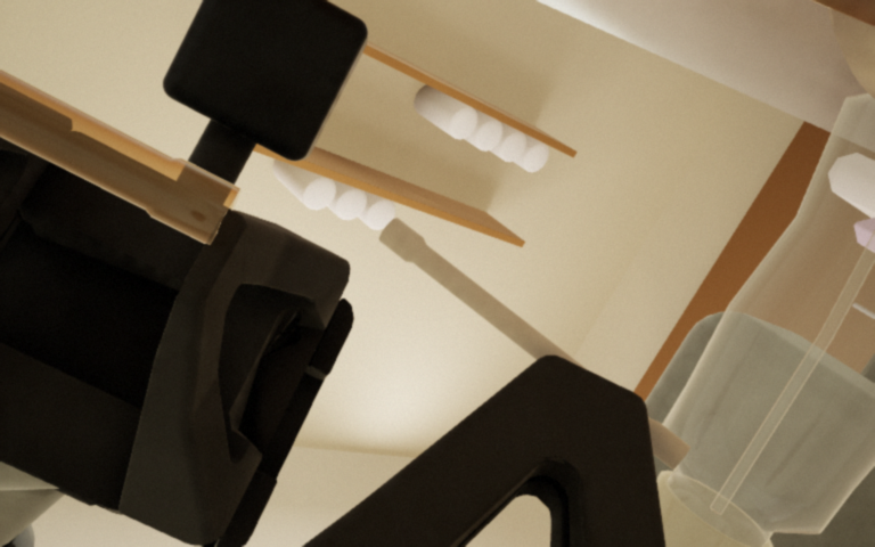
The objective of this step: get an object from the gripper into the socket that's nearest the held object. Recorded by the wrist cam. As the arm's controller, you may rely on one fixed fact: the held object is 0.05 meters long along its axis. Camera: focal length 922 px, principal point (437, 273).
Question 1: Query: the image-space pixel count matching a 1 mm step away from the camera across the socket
0.9

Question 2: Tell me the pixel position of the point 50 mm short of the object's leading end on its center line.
(681, 458)

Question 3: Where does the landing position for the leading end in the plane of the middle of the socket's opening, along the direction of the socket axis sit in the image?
(246, 164)

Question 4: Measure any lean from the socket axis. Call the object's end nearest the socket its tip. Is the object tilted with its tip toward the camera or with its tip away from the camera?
It's tilted 19° with its tip away from the camera.

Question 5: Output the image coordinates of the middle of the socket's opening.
(224, 217)

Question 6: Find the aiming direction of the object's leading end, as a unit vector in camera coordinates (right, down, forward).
[-0.77, -0.60, 0.22]

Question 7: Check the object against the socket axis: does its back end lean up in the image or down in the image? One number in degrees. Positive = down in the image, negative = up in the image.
13

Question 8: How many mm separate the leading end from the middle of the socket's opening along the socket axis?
21.4 mm

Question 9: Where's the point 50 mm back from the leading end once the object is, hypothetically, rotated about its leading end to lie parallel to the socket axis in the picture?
(699, 371)

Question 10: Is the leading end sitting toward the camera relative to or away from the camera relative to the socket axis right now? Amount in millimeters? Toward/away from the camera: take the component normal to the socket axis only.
Toward, 2.0 mm

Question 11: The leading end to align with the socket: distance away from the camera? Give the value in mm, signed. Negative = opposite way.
2.0

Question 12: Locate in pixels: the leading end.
(387, 228)

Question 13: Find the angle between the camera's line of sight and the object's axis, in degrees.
73 degrees

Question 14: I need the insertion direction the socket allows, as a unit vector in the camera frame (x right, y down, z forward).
[-0.91, -0.41, -0.11]

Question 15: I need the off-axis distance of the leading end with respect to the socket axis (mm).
8.2 mm
